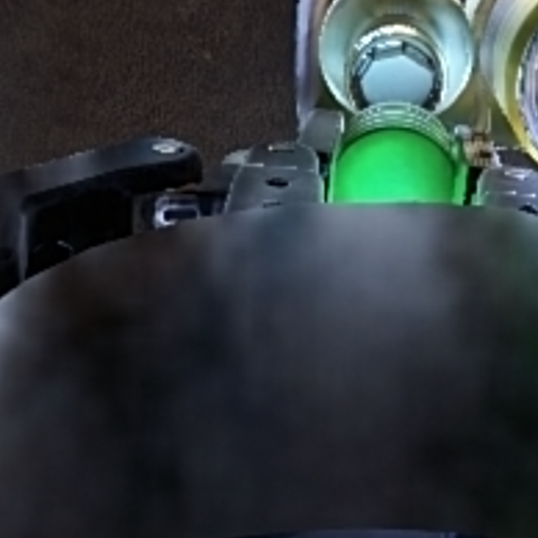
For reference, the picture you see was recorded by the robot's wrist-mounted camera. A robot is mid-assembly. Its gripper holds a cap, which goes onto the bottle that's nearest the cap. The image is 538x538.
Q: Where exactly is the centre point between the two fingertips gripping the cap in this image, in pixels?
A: (394, 162)

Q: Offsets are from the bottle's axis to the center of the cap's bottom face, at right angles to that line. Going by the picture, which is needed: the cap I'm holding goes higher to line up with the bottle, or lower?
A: higher

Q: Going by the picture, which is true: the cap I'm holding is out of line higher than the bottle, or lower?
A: lower

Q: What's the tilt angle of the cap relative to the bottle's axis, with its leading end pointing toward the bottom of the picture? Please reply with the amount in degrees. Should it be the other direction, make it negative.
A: -3

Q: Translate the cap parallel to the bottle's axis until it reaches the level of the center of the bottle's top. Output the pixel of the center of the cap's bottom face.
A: (394, 150)

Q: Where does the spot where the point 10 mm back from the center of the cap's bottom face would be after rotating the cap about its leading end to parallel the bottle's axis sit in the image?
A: (394, 171)

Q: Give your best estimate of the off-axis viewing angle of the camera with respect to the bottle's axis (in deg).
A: 12

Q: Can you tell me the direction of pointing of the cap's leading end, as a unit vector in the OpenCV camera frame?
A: [0.01, -0.32, 0.95]

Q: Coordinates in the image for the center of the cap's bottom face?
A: (394, 158)
